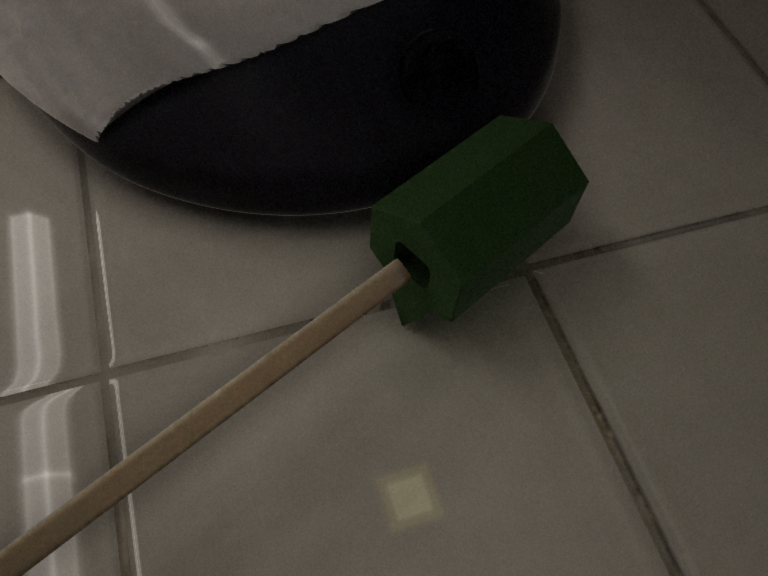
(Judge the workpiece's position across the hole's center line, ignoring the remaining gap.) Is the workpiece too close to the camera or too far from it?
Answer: Too close
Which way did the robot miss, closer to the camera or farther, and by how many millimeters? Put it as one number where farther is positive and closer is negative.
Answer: -3 mm
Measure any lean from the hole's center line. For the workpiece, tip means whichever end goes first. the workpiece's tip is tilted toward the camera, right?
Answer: no
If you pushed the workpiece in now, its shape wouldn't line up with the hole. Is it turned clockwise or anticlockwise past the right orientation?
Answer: It's turned clockwise past it.
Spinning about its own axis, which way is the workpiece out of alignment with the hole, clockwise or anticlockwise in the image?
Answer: It's out clockwise.
